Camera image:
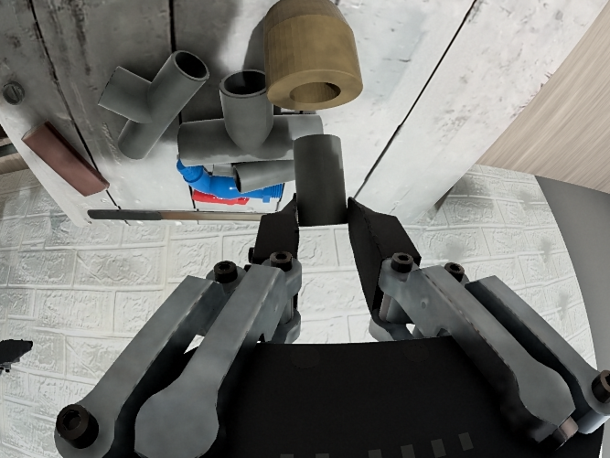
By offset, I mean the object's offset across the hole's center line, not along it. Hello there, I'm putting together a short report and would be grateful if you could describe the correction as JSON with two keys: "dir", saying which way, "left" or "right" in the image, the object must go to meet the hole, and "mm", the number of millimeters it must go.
{"dir": "right", "mm": 2}

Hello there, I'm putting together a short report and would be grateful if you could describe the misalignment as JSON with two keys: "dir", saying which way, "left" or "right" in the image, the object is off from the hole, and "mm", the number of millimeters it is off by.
{"dir": "left", "mm": 2}
